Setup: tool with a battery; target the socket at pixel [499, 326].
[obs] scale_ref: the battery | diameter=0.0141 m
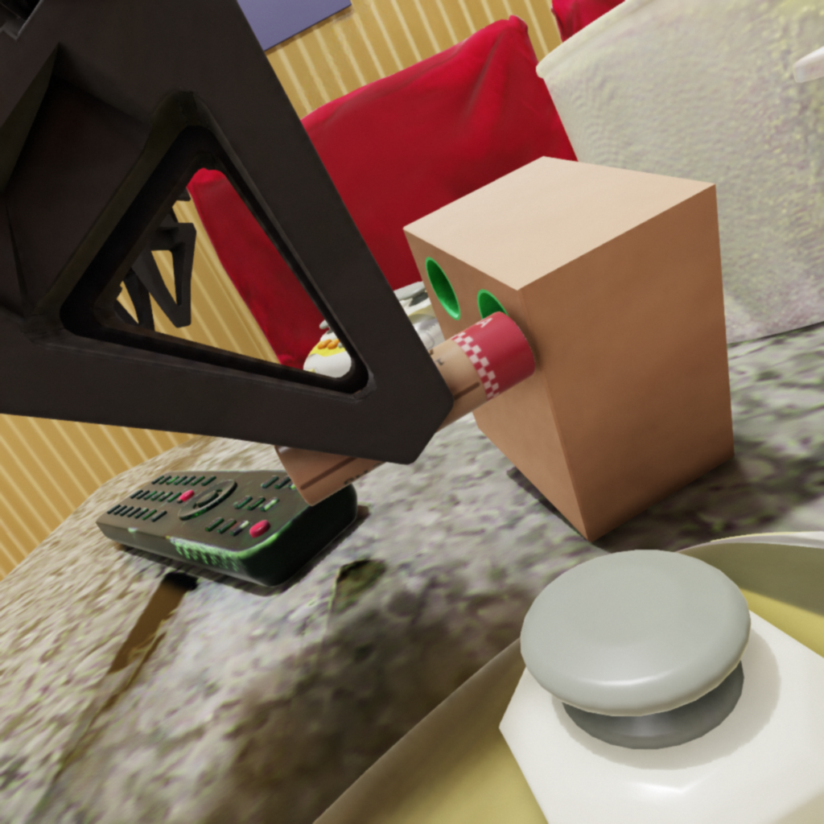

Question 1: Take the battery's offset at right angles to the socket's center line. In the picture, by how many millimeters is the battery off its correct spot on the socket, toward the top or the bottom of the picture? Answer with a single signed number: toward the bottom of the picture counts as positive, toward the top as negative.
+4 mm
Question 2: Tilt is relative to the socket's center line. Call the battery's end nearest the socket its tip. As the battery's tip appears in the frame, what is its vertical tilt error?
Tip tilted up
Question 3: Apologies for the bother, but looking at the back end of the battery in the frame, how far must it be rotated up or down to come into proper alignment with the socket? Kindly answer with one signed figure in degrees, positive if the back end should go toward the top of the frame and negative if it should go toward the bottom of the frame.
+2°
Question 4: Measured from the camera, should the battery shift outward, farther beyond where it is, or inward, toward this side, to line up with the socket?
Outward
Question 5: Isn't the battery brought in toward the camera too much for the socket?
Yes
